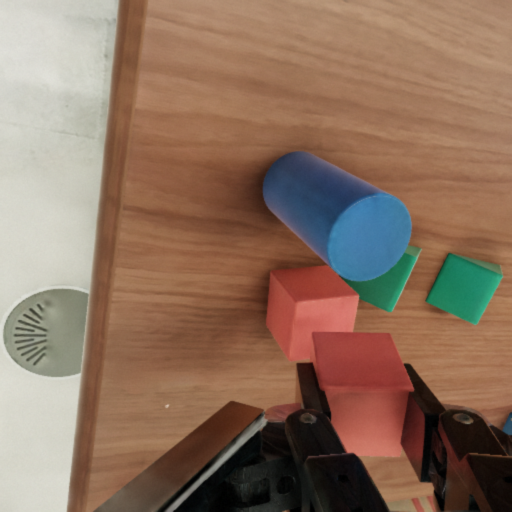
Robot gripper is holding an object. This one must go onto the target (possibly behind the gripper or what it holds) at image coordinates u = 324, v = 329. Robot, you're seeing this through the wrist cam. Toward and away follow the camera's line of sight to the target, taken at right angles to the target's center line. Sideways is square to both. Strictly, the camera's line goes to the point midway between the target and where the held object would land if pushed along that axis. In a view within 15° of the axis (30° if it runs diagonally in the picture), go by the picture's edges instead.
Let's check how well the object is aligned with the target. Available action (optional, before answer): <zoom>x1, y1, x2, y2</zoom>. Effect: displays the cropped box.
<zoom>220, 250, 410, 440</zoom>
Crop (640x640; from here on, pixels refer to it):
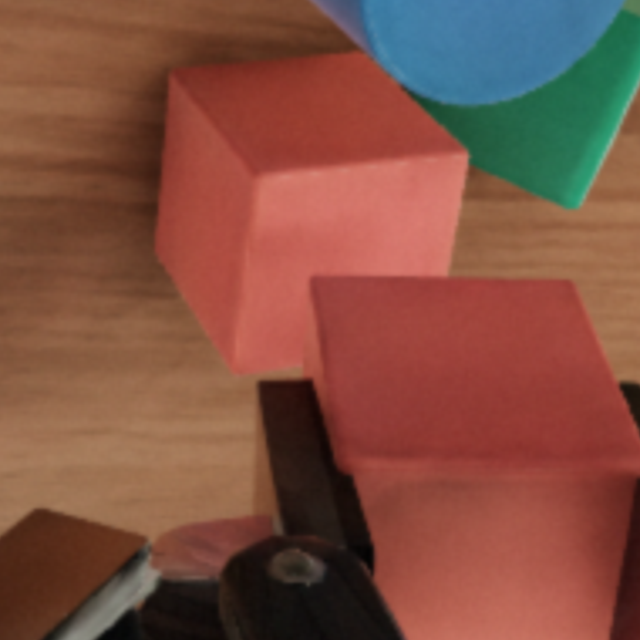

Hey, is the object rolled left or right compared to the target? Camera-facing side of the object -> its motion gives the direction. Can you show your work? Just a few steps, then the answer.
Across its leading end, its midline runs from [299, 381] to [557, 386]
Matched to the target, that would run from [300, 375] to [556, 392]
So it's rolled about 3° left
Answer: Left

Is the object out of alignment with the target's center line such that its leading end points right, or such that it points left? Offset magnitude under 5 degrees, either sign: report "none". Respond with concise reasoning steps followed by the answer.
Leading end at [428, 383]
20 mm back along its center line: [460, 513]
If it were straight, that would be at [525, 504]
The difference has a component of 55.2 px left
At about 9.97 px/mm, that's 55.2 / 9.97 = 5.5 mm
Its back end leans asin(5.5 / 20) = 16° that way, so its leading end points right
Answer: Right
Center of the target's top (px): [352, 266]
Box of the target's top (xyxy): [232, 150, 474, 381]
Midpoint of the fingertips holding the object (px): [441, 464]
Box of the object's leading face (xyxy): [292, 271, 575, 488]
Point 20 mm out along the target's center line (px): [430, 362]
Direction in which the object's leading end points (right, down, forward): [0.02, -0.43, 0.90]
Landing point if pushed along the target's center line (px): [338, 270]
